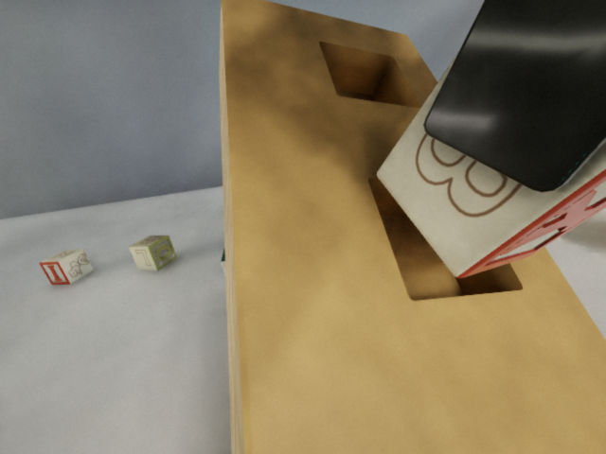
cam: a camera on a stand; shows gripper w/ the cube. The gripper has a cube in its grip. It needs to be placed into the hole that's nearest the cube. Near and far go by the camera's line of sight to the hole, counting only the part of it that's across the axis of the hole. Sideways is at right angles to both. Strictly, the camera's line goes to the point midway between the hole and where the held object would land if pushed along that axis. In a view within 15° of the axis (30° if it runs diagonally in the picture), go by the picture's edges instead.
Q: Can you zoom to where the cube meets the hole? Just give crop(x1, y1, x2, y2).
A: crop(276, 20, 606, 350)
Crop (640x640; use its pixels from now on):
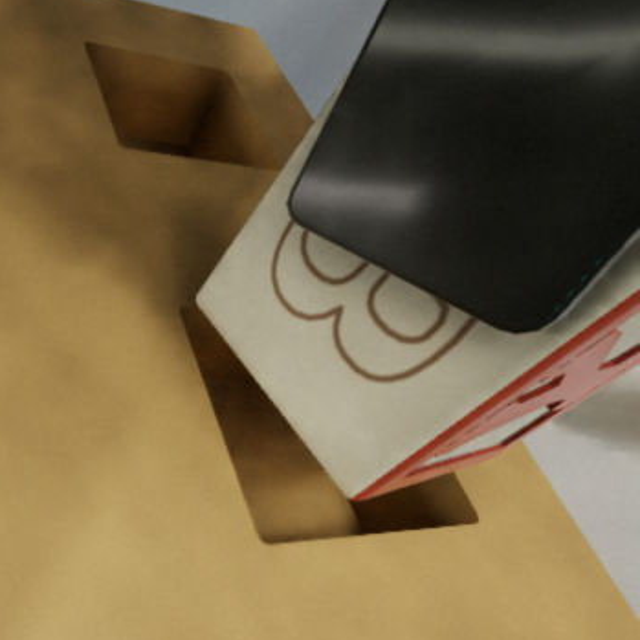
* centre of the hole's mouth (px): (323, 409)
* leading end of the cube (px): (338, 381)
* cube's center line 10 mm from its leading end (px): (400, 321)
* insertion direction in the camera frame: [-0.26, 0.52, 0.81]
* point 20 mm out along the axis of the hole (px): (453, 310)
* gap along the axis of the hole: 4.7 mm
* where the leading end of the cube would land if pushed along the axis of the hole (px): (314, 400)
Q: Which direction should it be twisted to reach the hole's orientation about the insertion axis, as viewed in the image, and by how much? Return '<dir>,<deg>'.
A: clockwise,12
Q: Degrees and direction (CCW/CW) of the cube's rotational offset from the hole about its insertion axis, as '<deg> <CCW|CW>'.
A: 12 CCW
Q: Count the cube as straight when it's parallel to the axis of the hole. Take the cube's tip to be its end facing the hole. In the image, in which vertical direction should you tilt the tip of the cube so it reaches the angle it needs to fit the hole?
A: Up
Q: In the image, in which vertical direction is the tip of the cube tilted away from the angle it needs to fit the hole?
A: Down
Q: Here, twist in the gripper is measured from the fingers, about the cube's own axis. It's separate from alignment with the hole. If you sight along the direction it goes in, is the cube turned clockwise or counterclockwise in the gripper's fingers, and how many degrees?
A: Clockwise, 9 degrees
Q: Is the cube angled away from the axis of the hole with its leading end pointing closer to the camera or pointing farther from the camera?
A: closer
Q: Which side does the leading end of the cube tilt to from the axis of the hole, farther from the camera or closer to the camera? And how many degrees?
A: closer, 10 degrees
